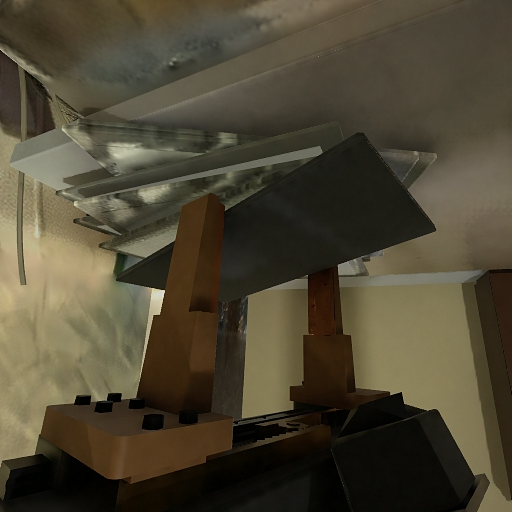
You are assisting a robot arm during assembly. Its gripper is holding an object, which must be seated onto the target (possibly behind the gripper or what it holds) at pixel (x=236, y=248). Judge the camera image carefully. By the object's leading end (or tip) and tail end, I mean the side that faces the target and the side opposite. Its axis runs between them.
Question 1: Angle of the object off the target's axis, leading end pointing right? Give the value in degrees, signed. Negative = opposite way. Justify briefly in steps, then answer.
Leading end at (263, 251)
10 mm back along its center line: (266, 274)
If it were straight, that would be at (262, 275)
The difference has a component of 3.0 px right
At about 2.51 px/mm, that's 3.0 / 2.51 = 1.2 mm
Its tail end leans asin(1.2 / 10) = 7° that way, so its leading end points left
Answer: -7
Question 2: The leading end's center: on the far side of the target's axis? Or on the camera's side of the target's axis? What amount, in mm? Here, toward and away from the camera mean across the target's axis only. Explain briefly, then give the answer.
Leading end at (263, 251), target at (236, 248)
Gap along the axis ≈ 9.6 mm
Pushed straight on, it lands at (264, 229)
Its miss has a component of 19.8 px towards the camera
Scale that way ≈ 0.76 px/mm
Offset = 19.8 / 0.76 = 26.1 mm
Answer: 26.1 mm to the camera's side
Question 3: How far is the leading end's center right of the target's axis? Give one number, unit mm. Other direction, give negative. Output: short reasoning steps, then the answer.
Leading end at (263, 251), target at (236, 248)
Gap along the axis ≈ 9.6 mm
Pushed straight on, it lands at (264, 229)
Its miss has a component of 27.3 px right
Scale that way ≈ 2.18 px/mm
Offset = 27.3 / 2.18 = 12.5 mm
Answer: +12.5
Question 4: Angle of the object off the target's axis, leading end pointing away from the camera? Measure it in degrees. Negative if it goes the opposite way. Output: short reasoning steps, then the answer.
Leading end at (263, 251)
10 mm back along its center line: (266, 274)
If it were straight, that would be at (262, 275)
The difference has a component of 0.7 px towards the camera
At about 0.62 px/mm, that's 0.7 / 0.62 = 1.1 mm
Its tail end leans asin(1.1 / 10) = 6° that way, so its leading end points away from the camera
Answer: +6
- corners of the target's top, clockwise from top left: (97, 248), (287, 166), (392, 248), (216, 279)
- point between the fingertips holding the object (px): (274, 238)
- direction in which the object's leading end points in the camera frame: [-0.09, -0.91, 0.40]
